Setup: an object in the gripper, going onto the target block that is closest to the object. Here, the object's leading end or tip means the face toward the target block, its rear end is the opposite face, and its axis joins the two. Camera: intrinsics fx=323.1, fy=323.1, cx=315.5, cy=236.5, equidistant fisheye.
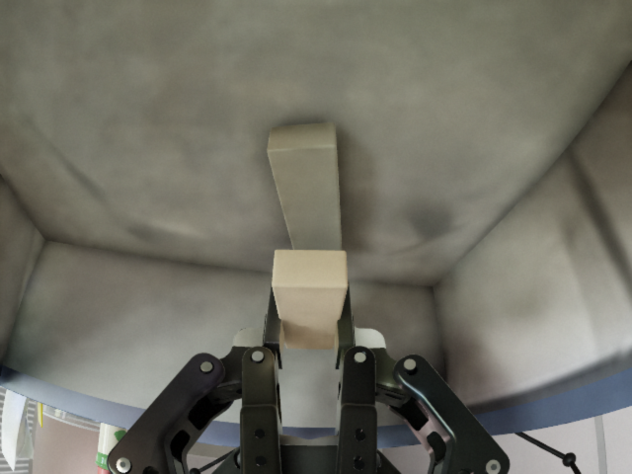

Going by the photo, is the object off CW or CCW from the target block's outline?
It's off 6° CW.

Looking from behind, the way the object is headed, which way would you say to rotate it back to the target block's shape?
Counterclockwise.

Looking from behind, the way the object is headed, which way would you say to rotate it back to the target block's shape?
Counterclockwise.

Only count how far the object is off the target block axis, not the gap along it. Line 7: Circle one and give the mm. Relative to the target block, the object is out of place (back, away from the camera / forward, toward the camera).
Back, away from the camera, 22.1 mm

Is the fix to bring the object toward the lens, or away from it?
Toward the lens, 22.1 mm.

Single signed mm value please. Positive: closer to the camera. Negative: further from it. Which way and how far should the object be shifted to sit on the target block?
22.1
